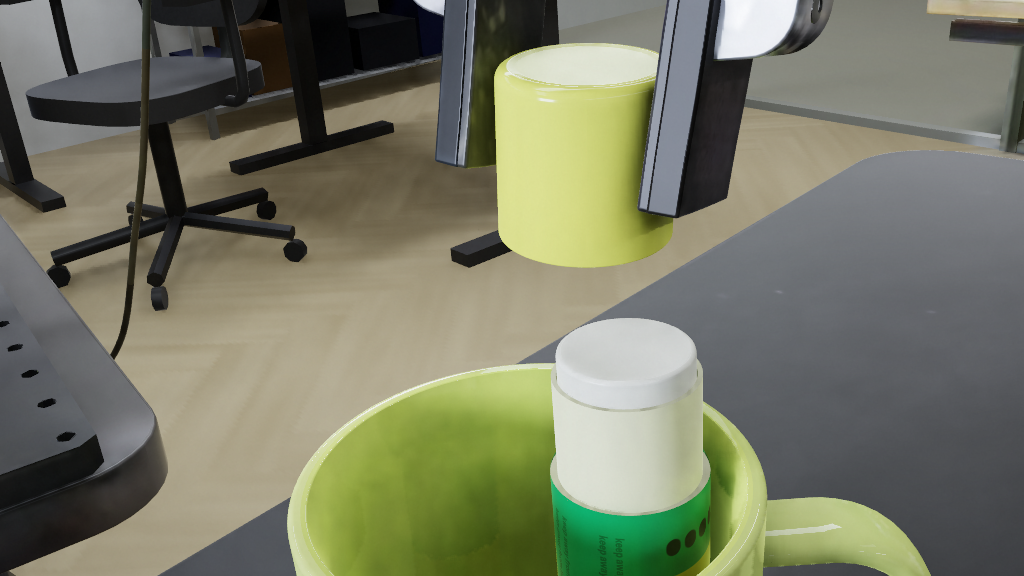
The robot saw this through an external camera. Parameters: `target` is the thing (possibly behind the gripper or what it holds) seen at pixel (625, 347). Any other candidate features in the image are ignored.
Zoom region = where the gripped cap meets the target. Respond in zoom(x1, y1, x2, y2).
zoom(320, 0, 840, 520)
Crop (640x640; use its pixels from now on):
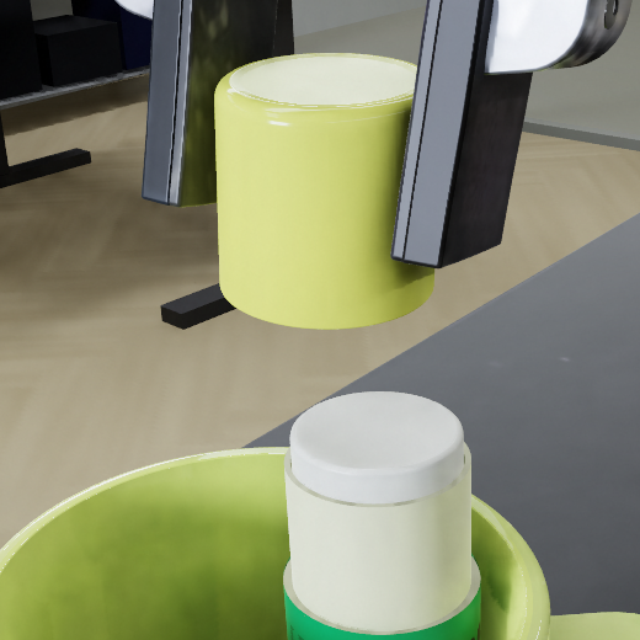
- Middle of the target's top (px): (375, 427)
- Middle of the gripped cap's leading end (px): (326, 281)
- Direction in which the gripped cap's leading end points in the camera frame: [0.03, 0.88, 0.47]
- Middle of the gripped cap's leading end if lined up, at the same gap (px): (372, 302)
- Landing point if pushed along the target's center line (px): (331, 401)
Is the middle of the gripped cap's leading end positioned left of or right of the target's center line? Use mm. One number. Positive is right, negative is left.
-6
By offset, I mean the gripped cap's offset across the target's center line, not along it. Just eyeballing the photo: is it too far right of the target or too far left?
It's too far left.
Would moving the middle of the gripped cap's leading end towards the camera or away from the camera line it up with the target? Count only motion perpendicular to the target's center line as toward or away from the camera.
Towards
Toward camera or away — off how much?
9 mm away from the camera.
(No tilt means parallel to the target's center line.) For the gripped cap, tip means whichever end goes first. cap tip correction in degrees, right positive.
3
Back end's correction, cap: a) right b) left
b
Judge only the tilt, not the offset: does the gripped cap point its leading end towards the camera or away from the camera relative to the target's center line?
Away
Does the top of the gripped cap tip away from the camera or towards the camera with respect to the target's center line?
Towards
